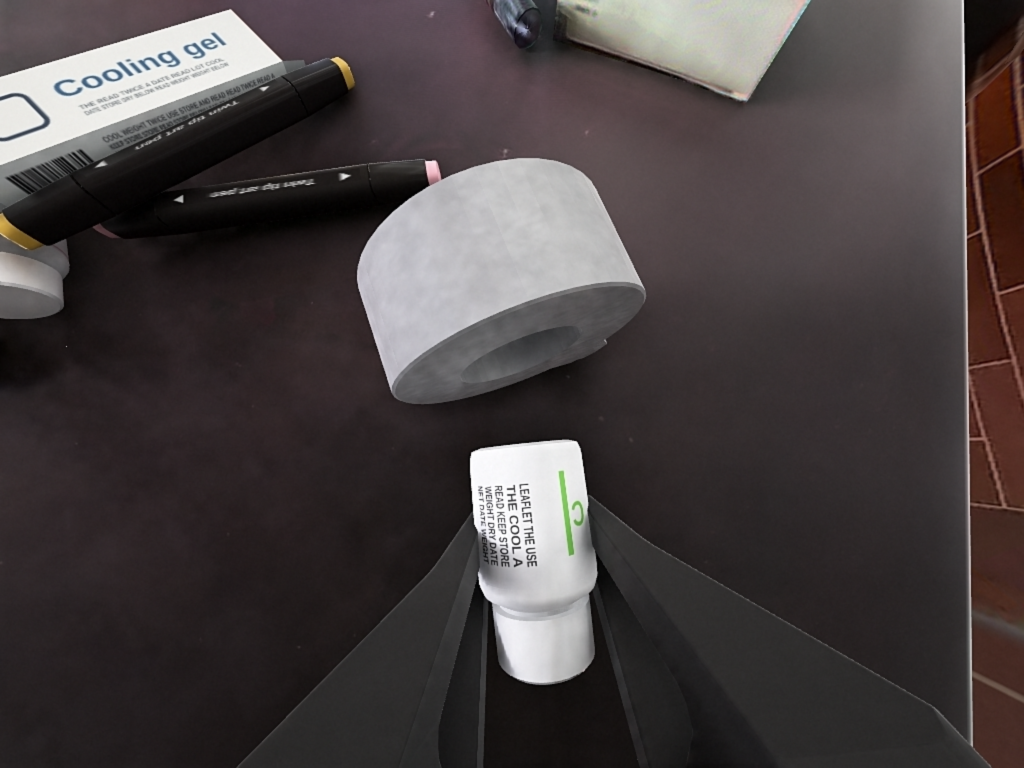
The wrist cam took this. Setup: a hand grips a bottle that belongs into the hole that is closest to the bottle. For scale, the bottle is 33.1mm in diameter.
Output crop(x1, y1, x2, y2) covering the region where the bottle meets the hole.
crop(350, 218, 900, 768)
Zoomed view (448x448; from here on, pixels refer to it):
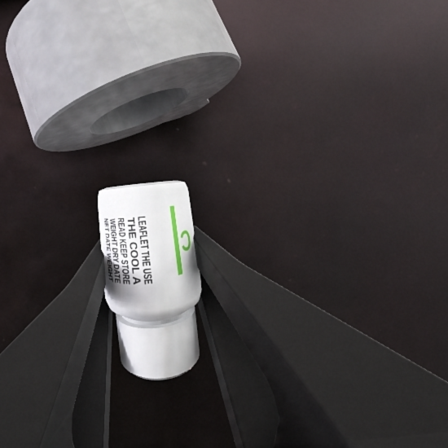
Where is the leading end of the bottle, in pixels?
x=141, y=184
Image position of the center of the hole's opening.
x=139, y=113
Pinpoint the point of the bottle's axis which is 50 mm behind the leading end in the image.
x=157, y=335
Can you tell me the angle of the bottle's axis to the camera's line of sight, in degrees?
89°
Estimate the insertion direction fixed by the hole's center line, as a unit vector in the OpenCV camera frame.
[-0.35, -0.92, 0.17]
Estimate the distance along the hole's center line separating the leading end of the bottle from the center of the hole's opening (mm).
24.5 mm
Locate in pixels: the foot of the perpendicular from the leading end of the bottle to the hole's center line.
x=164, y=175
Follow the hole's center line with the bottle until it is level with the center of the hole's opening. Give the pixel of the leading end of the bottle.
x=118, y=124
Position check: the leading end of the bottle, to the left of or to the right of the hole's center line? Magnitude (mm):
left, 8.9 mm
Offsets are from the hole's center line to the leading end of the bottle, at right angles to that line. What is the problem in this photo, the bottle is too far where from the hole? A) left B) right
A
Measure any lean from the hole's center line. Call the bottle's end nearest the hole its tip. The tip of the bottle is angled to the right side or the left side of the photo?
It is angled to the right side.
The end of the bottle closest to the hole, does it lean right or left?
It leans right.
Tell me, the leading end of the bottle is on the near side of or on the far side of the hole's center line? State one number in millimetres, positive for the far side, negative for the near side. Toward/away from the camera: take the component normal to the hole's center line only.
3.8
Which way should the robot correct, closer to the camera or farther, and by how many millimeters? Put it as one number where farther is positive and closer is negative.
-3.8 mm
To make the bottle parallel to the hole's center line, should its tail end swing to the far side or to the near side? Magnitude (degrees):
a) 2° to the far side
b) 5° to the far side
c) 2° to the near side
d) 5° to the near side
a
